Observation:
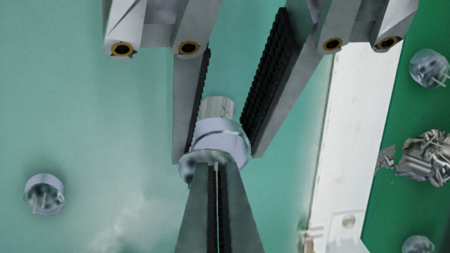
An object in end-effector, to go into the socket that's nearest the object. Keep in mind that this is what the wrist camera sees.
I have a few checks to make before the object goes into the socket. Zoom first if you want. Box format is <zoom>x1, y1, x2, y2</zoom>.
<zoom>130, 70, 300, 240</zoom>
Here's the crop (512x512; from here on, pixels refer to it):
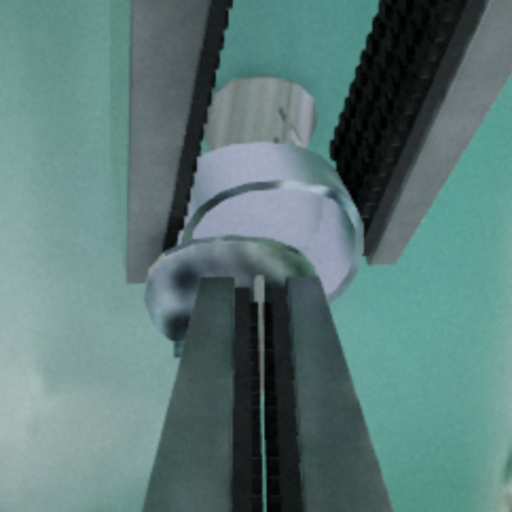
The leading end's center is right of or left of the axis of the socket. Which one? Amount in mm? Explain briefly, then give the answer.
Leading end at (232, 292), socket at (272, 251)
Gap along the axis ≈ 6.6 mm
Pushed straight in, it lands at (223, 268)
Its miss has a component of 51.9 px left
Scale that way ≈ 7.09 px/mm
Offset = 51.9 / 7.09 = 7.3 mm
=> Left, 7.3 mm
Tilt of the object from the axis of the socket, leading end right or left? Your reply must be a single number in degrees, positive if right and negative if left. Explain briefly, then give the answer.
Leading end at (232, 292)
10 mm back along its center line: (232, 341)
If it were straight, that would be at (246, 332)
The difference has a component of 17.0 px left
At about 7.62 px/mm, that's 17.0 / 7.62 = 2.2 mm
Its rear end leans asin(2.2 / 10) = 13° that way, so its leading end points right
=> 13
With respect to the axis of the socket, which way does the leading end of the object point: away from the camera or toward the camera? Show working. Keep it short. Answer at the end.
Leading end at (232, 292)
10 mm back along its center line: (232, 341)
If it were straight, that would be at (246, 332)
The difference has a component of 4.6 px away from the camera
At about 6.23 px/mm, that's 4.6 / 6.23 = 0.7 mm
Its rear end leans asin(0.7 / 10) = 4° that way, so its leading end points toward the camera
=> Toward
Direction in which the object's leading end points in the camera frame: [-0.03, -0.58, 0.81]
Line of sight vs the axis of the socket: 33 degrees
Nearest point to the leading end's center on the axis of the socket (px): (283, 275)
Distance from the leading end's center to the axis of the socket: 7.3 mm
